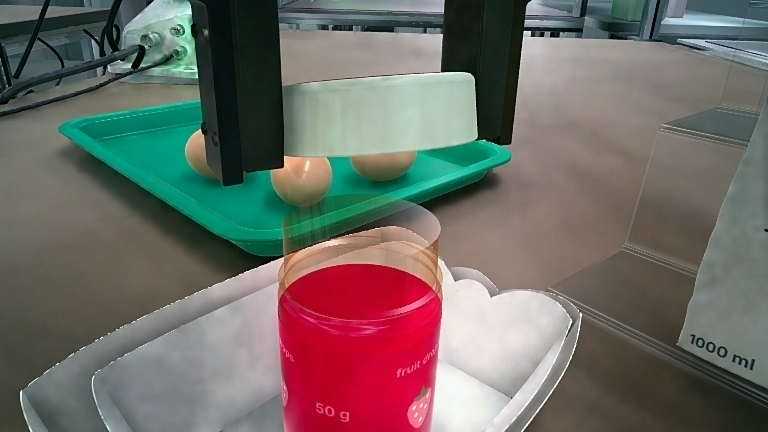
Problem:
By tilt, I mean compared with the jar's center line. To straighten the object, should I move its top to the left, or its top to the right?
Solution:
Top to the right
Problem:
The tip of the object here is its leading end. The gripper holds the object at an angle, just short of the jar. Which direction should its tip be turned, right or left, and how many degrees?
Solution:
Left, 6 degrees
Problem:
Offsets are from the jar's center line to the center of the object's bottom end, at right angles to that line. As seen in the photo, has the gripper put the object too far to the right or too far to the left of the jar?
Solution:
It has put it too far to the right.
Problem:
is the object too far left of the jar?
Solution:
no
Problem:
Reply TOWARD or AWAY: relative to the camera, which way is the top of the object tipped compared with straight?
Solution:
AWAY
